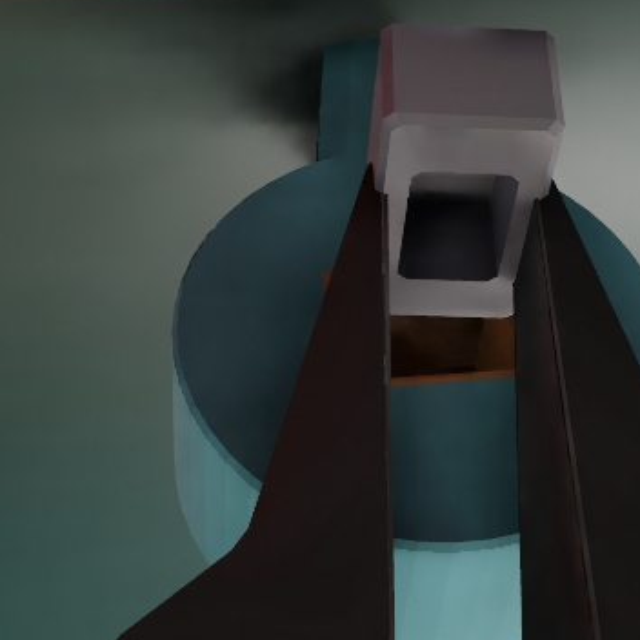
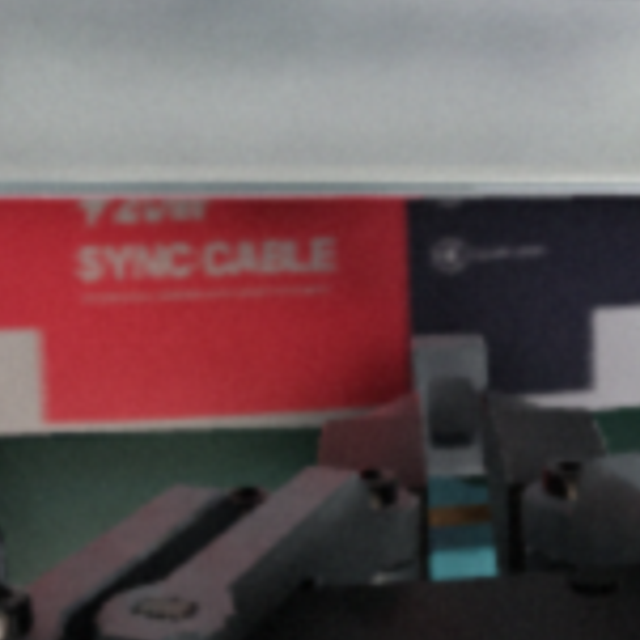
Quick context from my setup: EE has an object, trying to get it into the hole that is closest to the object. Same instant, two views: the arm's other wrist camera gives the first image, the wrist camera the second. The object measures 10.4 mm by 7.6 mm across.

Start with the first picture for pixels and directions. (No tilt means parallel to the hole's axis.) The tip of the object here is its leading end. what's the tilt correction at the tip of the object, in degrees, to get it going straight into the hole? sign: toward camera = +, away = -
+4.3°
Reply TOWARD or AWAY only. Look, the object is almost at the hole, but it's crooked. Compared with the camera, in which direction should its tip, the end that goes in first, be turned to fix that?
TOWARD
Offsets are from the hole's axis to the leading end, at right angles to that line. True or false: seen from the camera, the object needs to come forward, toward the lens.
False
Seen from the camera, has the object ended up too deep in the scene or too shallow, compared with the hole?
Too shallow
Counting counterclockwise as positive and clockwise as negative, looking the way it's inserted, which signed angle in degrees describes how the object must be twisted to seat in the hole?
7.3°
